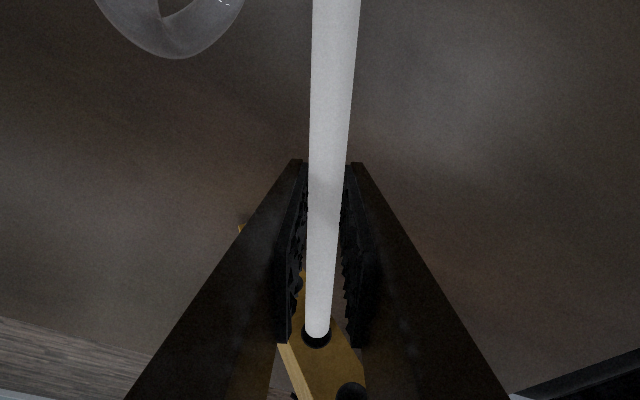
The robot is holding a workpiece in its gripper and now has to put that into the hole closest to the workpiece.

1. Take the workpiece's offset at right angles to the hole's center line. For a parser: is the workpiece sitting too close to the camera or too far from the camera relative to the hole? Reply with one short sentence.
It is too far from the camera.

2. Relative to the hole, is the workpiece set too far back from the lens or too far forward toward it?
Too far back from the lens, 1.6 mm.

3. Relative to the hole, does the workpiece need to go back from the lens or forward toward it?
Forward toward the lens, 1.6 mm.

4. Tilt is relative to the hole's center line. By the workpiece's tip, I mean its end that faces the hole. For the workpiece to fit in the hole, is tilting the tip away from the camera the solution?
Yes
